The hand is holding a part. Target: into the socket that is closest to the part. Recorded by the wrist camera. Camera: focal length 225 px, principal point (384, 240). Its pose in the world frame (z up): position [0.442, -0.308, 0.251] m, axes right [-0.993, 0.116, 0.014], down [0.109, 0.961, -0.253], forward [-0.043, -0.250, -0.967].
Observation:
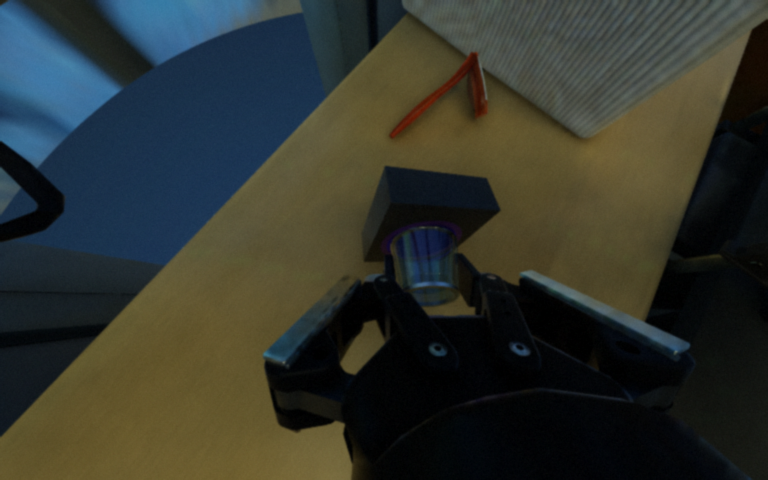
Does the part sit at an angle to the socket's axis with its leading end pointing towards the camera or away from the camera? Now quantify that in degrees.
away, 8°
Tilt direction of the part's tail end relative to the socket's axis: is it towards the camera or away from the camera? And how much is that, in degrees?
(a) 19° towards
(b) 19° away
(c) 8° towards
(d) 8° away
c
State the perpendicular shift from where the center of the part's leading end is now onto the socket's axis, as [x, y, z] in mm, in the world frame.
[-0.7, 2.1, -8.9]
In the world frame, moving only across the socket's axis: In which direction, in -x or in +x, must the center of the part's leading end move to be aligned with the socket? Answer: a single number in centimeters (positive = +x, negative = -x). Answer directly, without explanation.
-0.07
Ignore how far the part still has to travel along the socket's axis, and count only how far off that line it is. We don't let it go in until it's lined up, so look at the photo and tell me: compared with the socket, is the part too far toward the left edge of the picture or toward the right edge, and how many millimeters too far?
Toward the right edge, 1.4 mm
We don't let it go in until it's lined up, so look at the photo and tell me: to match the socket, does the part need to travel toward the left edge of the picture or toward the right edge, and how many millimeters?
Toward the left edge, 1.4 mm
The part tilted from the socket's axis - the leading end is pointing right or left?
right
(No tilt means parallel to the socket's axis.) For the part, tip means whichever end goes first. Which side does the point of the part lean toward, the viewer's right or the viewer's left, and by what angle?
The viewer's right, 5°
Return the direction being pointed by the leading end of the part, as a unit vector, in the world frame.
[-0.12, -0.93, -0.34]
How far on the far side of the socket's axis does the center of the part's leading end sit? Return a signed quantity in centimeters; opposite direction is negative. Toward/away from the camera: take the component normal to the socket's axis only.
-0.91
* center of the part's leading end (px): (423, 245)
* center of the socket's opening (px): (420, 243)
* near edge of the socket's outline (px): (416, 226)
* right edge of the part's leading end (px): (457, 241)
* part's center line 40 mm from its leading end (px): (429, 297)
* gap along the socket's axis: 0.68 cm
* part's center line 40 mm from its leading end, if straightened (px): (435, 299)
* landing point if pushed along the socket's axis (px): (421, 237)
